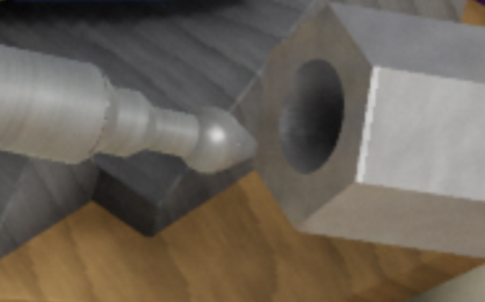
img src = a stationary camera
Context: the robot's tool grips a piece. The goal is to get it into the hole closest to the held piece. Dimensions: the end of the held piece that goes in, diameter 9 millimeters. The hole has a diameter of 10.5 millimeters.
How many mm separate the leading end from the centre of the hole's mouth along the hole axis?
6 mm
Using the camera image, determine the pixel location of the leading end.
(252, 148)
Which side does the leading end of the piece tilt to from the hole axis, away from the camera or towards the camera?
towards
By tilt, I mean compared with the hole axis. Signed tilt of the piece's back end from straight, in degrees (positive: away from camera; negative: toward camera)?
+2°
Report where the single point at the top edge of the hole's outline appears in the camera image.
(320, 58)
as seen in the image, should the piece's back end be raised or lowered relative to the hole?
it should be lowered.
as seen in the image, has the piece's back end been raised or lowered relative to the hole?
it's been raised.
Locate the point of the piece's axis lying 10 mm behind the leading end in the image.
(156, 129)
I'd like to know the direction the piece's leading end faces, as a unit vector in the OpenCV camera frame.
[0.81, 0.17, 0.56]
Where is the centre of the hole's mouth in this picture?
(311, 116)
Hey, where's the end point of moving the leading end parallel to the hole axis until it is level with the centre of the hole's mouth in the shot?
(310, 157)
